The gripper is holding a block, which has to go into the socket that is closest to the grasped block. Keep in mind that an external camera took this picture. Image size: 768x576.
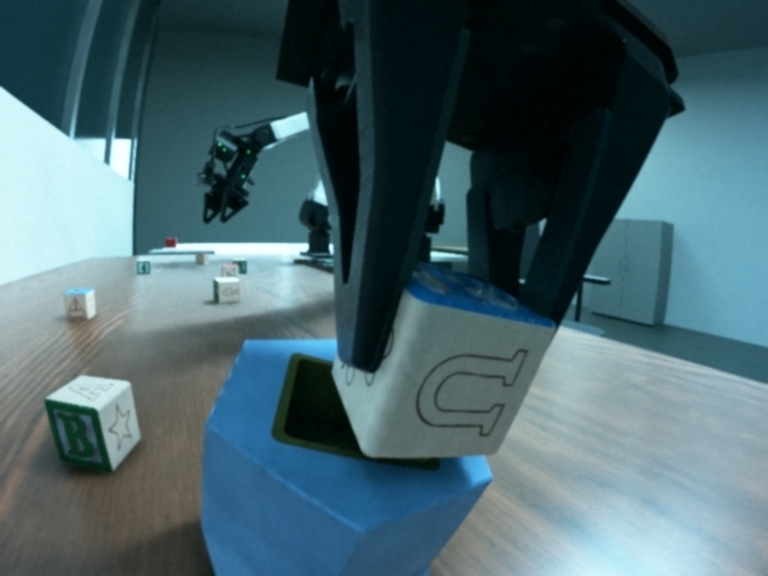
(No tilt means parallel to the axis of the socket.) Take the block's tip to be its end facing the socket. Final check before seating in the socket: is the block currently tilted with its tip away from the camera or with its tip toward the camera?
It is tilted with its tip 4° toward the camera.

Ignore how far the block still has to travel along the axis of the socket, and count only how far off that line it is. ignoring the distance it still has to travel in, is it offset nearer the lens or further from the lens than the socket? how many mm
nearer the lens, 4 mm

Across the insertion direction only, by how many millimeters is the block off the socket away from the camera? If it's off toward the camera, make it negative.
-4 mm

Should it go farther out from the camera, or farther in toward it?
Farther out from the camera, 4 mm.

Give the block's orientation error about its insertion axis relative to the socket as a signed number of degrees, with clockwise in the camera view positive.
-12°

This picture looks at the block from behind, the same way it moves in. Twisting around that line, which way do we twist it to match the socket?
Clockwise.

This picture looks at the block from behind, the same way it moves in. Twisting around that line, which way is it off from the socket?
Counterclockwise.

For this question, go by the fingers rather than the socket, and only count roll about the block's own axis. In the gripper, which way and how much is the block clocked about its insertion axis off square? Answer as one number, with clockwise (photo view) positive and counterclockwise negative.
-5°

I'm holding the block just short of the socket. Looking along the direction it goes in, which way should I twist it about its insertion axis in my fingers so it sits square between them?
Clockwise

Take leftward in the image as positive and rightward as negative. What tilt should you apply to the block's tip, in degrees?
2°

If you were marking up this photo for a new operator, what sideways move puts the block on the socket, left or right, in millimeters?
Left, 12 mm
